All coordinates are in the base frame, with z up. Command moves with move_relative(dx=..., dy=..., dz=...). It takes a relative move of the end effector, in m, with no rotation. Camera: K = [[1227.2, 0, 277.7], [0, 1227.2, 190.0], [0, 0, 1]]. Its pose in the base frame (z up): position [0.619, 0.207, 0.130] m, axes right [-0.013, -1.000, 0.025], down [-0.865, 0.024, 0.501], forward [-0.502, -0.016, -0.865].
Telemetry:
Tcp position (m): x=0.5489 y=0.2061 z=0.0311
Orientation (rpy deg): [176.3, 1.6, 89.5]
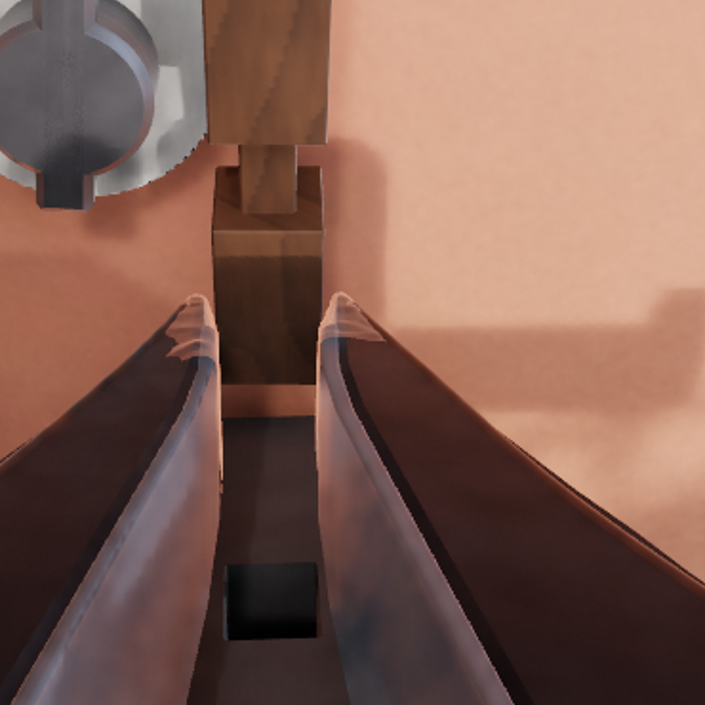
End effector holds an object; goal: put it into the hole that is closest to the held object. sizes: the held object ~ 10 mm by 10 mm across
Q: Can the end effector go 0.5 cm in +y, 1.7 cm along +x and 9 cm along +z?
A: move_relative(dx=0.0170, dy=0.0050, dz=0.0900)
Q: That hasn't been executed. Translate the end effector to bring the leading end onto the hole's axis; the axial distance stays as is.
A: move_relative(dx=0.0000, dy=0.0003, dz=0.0016)
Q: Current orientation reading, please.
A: [176.3, 1.6, 89.5]
